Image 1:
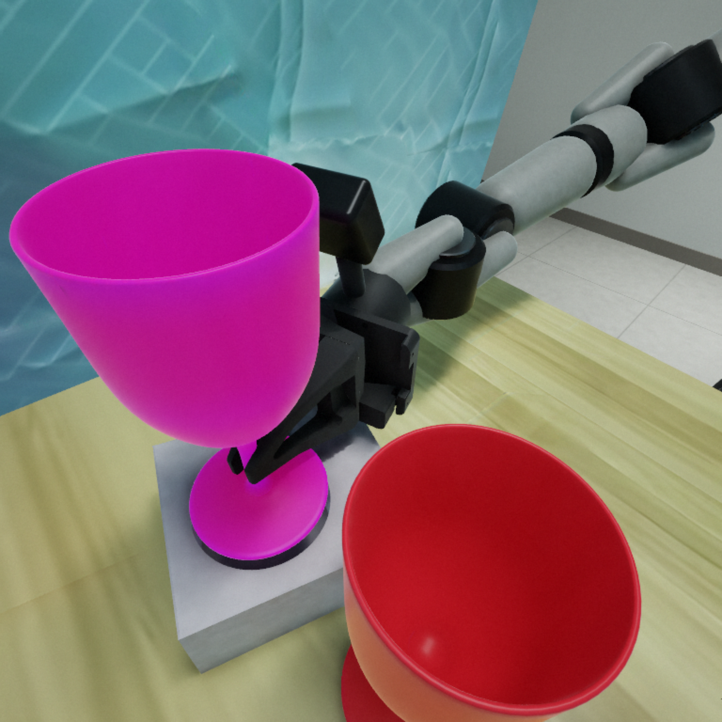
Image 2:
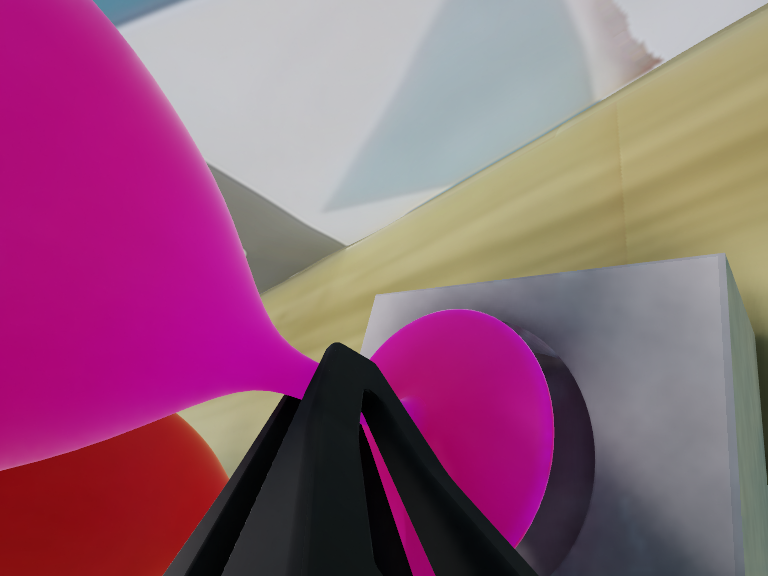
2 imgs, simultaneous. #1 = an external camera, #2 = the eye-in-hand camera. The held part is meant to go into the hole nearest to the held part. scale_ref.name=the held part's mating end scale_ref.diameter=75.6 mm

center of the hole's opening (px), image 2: (454,441)
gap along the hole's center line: 12.2 mm
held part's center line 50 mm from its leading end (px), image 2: (280,368)
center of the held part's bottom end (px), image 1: (260,491)
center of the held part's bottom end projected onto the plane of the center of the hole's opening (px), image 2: (450,440)
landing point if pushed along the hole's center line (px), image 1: (262,502)
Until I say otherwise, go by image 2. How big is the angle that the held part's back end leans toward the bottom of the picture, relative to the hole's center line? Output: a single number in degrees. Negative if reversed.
-3
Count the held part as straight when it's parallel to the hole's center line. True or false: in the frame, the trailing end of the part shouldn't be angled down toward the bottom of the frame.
False
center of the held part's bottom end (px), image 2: (425,431)
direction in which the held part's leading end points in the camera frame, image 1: [-0.02, 0.71, 0.70]
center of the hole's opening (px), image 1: (262,500)
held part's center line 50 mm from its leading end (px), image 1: (245,439)
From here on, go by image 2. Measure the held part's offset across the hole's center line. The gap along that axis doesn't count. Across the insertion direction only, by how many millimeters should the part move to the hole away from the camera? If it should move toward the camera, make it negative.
-1.6 mm
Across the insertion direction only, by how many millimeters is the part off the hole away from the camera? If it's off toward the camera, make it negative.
+1.6 mm
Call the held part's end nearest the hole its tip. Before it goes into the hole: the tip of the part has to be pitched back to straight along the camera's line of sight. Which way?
Away from the lens
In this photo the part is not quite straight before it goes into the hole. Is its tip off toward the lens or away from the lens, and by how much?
Toward the lens, 3°
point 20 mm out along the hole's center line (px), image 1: (258,480)
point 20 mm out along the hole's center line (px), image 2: (412,427)
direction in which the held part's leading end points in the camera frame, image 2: [0.69, 0.47, 0.56]
